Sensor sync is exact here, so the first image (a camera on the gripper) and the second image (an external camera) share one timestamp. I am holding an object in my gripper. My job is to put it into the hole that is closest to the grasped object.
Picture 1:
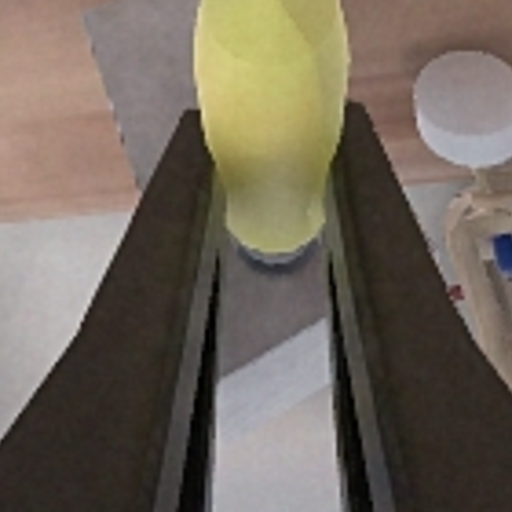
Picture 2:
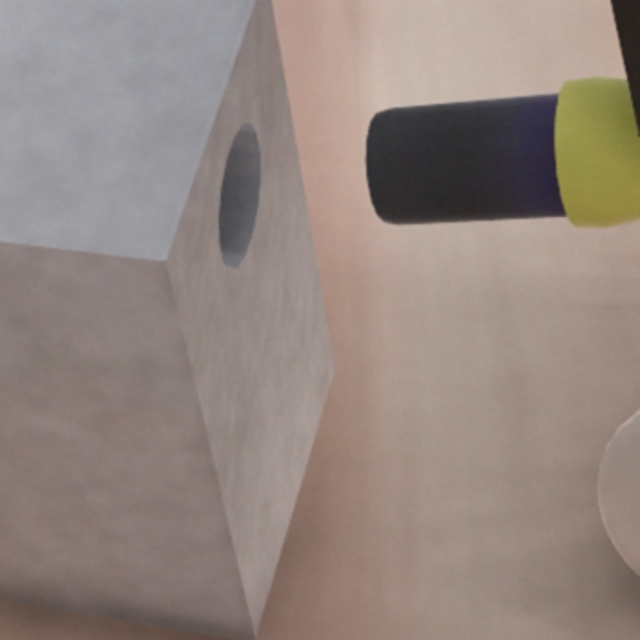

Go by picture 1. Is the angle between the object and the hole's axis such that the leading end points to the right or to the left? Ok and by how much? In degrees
0 deg
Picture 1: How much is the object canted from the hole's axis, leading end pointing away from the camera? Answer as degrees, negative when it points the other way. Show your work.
Leading end at (274, 216)
50 mm back along its center line: (266, 127)
If it were straight, that would be at (258, 47)
The difference has a component of 75.6 px nearer to the camera
At about 7.69 px/mm, that's 75.6 / 7.69 = 9.8 mm
Its tail end leans asin(9.8 / 50) = 11° that way, so its leading end points further from the camera
Answer: 11
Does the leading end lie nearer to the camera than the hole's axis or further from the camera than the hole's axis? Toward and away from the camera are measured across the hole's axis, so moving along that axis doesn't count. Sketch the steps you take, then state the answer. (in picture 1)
Picture 1: leading end at (274, 216), hole at (275, 222)
Picture 2: leading end at (383, 167), hole at (240, 196)
Let g be the gap along the axis, d the offset away from picture 1's camera, and s the offset to the right in picture 1
s ≈ -0.1 mm
In picture 1 it looks 0.7 mm out along the axis: 0.37 g + 0.93 d = 0.7
In picture 2 it looks 16.3 mm out along the axis: 0.97 g + 0.13 d - 0.22 s = 16.3
Solving: g = 17.6 mm, d = -6.3 mm
Answer: nearer
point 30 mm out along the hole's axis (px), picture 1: (268, 144)
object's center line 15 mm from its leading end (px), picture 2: (506, 158)
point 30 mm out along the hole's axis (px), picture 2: (485, 224)
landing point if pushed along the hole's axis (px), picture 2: (238, 151)
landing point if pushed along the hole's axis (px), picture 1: (278, 258)
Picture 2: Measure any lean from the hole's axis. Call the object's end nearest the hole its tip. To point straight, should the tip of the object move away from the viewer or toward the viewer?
toward
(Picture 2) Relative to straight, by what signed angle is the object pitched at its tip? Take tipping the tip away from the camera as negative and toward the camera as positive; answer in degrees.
-6°
